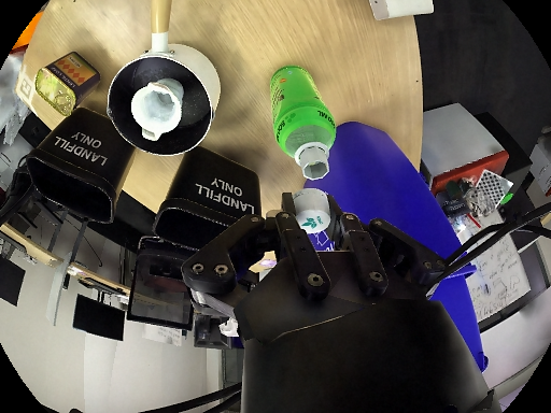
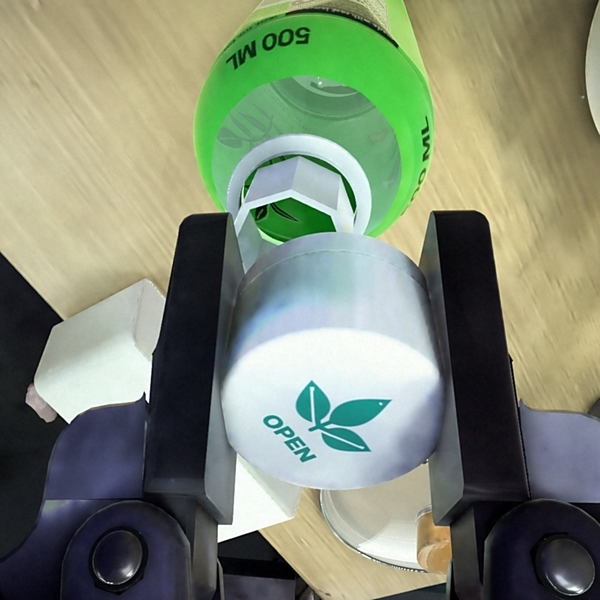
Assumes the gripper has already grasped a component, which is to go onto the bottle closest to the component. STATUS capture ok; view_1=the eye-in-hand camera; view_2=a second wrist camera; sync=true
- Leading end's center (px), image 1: (308, 201)
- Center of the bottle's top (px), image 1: (315, 170)
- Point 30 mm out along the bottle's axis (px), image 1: (322, 197)
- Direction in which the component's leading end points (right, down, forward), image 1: [0.00, -0.76, 0.65]
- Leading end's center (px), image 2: (333, 314)
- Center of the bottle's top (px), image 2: (288, 247)
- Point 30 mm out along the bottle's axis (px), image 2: (268, 341)
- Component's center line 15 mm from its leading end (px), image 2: (333, 387)
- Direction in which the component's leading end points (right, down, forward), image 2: [0.04, -0.62, 0.79]
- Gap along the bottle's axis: 29.5 mm
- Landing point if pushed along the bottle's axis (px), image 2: (340, 225)
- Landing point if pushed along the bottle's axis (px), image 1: (303, 174)

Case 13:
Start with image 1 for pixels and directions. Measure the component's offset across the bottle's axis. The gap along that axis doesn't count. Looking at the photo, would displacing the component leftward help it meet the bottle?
No

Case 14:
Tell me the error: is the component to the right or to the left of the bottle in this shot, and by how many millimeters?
To the left, 11.1 millimeters

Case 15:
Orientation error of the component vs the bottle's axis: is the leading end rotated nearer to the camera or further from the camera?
Further

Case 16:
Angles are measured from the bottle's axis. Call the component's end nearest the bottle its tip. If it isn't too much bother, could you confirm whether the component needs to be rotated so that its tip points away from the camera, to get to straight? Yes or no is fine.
No

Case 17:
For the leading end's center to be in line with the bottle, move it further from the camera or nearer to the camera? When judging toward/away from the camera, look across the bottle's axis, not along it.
Nearer

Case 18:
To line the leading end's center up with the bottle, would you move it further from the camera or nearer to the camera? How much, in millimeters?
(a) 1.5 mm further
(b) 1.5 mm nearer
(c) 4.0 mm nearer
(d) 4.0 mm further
b
